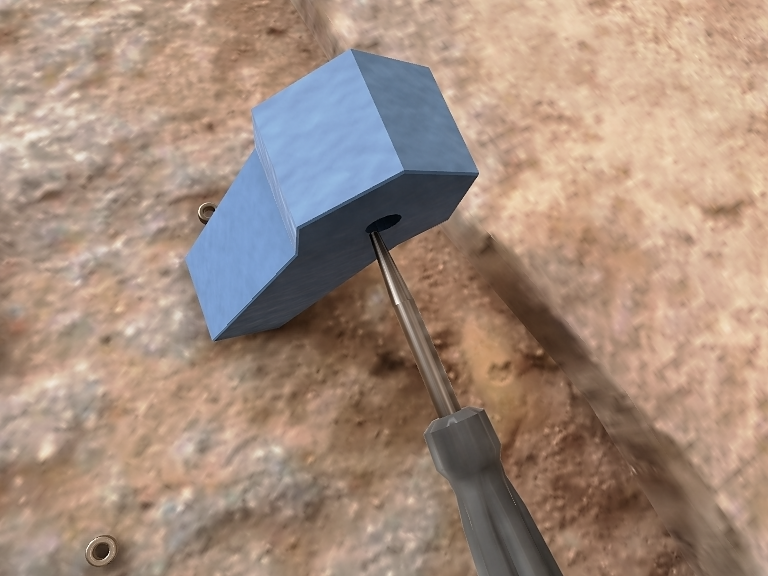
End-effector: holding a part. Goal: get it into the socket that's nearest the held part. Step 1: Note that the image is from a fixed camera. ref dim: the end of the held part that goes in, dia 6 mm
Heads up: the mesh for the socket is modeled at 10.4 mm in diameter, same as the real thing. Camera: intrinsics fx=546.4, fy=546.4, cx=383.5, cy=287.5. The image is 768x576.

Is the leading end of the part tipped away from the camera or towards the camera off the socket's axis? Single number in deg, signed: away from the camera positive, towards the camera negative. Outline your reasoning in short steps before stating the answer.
If it were straight, the part would be seen about 72° from end-on
It's seen about 73° from end-on
Its back end leans 73 - 72 = 1° away from the camera, so its leading end points towards the camera
=> -1
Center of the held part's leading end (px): [373, 232]
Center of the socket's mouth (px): [383, 224]
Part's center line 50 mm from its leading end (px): [449, 409]
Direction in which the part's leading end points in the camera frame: [-0.38, -0.90, 0.20]
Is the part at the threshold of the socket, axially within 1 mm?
Yes
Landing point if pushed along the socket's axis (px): [372, 230]
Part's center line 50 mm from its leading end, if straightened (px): [447, 410]
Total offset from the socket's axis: 3.7 mm
